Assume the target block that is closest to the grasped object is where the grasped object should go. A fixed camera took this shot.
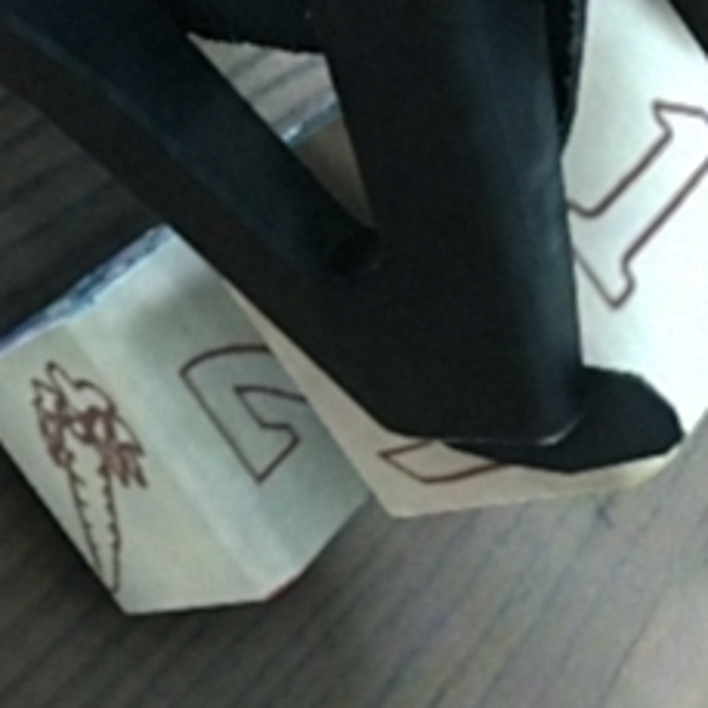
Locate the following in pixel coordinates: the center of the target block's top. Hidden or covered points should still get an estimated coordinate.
(283,356)

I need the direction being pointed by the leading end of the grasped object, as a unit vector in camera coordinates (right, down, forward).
[-0.51, 0.31, 0.81]

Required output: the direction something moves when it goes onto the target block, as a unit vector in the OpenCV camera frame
[-0.56, 0.33, 0.76]

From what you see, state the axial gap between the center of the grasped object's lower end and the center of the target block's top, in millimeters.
11

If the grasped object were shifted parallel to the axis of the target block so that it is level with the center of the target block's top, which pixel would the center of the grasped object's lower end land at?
(312,303)

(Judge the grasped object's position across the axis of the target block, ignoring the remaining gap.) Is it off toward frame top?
Yes

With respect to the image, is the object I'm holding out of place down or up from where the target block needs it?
up

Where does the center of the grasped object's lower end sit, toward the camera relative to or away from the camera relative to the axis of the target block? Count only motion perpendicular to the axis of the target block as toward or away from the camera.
Away

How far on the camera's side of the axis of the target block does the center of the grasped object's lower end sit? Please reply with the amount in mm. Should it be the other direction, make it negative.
-5

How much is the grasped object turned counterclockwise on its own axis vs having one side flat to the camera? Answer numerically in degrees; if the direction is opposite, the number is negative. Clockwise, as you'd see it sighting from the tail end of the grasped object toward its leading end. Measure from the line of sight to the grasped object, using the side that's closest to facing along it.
15

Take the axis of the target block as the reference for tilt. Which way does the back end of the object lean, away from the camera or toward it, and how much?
Toward the camera, 4 degrees.

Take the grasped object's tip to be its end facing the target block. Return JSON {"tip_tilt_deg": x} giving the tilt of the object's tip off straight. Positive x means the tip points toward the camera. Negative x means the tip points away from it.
{"tip_tilt_deg": -4}

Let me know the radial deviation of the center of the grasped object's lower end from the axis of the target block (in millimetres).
7
